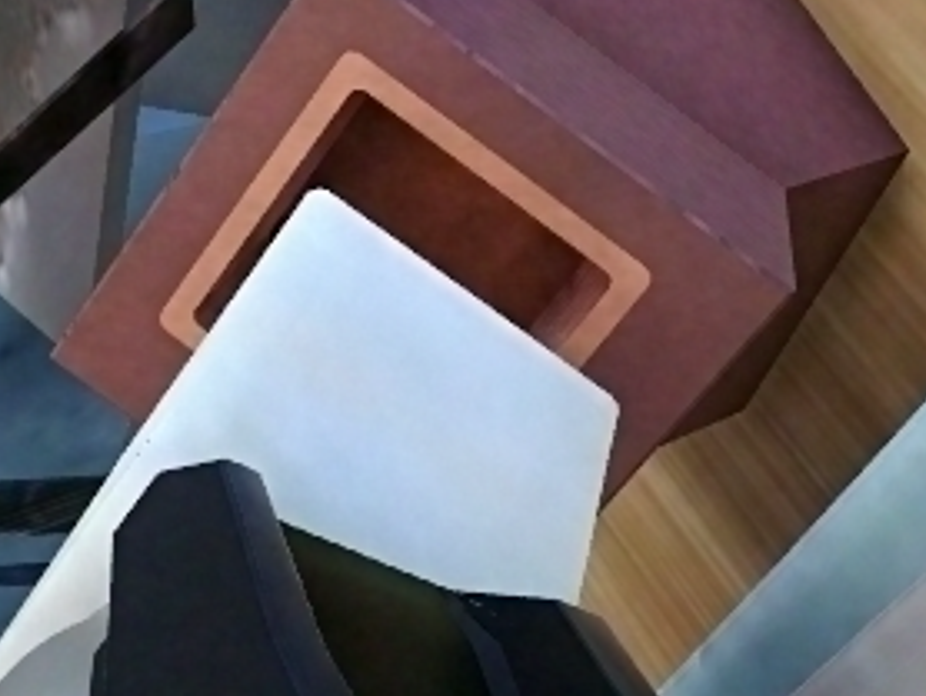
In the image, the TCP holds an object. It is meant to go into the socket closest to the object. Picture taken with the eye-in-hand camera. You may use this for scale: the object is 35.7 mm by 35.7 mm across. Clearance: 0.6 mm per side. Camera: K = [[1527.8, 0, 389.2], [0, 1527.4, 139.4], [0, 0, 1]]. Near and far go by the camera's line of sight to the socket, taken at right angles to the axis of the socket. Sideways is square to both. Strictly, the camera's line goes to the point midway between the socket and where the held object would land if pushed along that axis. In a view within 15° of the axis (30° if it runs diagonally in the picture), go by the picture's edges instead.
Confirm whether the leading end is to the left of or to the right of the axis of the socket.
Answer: right

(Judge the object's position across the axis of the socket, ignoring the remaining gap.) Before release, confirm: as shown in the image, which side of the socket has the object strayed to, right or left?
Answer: Right

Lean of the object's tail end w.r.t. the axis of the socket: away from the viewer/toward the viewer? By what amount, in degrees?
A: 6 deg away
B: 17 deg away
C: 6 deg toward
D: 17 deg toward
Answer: C

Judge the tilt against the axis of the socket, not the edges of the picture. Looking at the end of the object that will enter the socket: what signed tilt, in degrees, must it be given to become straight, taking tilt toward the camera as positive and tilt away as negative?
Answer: 6°

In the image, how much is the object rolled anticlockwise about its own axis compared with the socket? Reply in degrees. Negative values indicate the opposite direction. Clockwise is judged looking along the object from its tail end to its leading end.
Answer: 1

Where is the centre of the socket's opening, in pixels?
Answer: (395, 300)

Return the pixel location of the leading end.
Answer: (366, 429)

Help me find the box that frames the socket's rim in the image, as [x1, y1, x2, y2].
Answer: [188, 83, 618, 503]

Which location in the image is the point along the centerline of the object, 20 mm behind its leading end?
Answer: (328, 512)

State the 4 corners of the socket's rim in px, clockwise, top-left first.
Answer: (356, 83), (618, 279), (431, 503), (188, 319)

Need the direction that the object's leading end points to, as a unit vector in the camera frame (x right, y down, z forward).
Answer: [0.14, -0.16, 0.98]

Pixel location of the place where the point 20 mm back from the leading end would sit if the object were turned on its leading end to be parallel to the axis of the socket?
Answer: (312, 530)

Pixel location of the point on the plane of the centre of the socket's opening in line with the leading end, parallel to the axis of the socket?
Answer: (427, 316)
